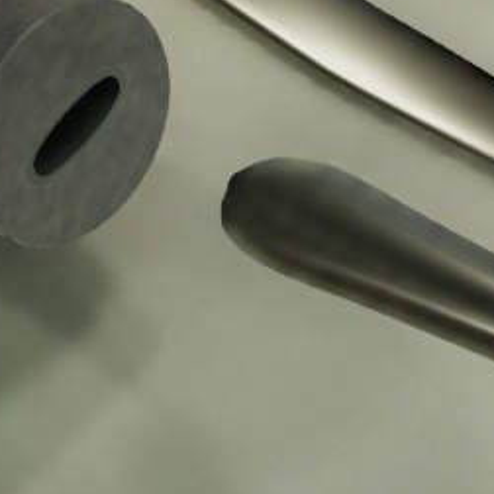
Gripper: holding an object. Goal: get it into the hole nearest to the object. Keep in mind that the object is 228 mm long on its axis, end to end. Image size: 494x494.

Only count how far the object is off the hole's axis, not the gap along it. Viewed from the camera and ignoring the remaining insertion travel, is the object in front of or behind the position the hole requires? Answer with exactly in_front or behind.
behind

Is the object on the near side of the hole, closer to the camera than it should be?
No

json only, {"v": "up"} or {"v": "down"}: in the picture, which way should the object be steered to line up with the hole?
{"v": "down"}

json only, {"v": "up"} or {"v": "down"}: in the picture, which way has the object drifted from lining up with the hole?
{"v": "up"}

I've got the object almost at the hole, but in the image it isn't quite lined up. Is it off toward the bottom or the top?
top
